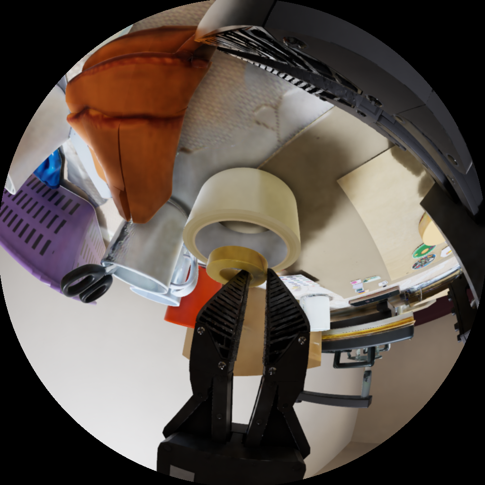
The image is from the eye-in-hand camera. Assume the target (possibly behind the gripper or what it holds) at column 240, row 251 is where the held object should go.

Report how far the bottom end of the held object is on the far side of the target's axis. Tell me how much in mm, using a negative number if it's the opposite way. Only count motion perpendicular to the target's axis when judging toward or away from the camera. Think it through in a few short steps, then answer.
Leading end at (238, 262), target at (240, 251)
Gap along the axis ≈ 9.7 mm
Pushed straight in, it lands at (239, 252)
Its miss has a component of 0.9 px away from the camera
Scale that way ≈ 0.61 px/mm
Offset = 0.9 / 0.61 = 1.5 mm
Answer: 1.5

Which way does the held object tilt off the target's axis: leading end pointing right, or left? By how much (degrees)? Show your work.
Leading end at (238, 262)
10 mm back along its center line: (236, 273)
If it were straight, that would be at (236, 274)
The difference has a component of 0.1 px left
At about 1.31 px/mm, that's 0.1 / 1.31 = 0.1 mm
Its tail end leans asin(0.1 / 10) = 1° that way, so its leading end points right
Answer: 1° right

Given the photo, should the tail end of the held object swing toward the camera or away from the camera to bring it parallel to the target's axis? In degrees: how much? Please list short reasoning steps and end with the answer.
Leading end at (238, 262)
10 mm back along its center line: (236, 273)
If it were straight, that would be at (236, 274)
The difference has a component of 0.3 px toward the camera
At about 0.49 px/mm, that's 0.3 / 0.49 = 0.6 mm
Its tail end leans asin(0.6 / 10) = 3° that way, so its leading end points away from the camera
Answer: 3° away

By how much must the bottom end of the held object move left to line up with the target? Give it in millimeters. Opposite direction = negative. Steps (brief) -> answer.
Leading end at (238, 262), target at (240, 251)
Gap along the axis ≈ 9.7 mm
Pushed straight in, it lands at (239, 252)
Its miss has a component of 0.3 px left
Scale that way ≈ 1.22 px/mm
Offset = 0.3 / 1.22 = 0.2 mm
Answer: -0.2
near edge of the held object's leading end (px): (240, 245)
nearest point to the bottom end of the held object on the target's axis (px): (238, 261)
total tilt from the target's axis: 3°
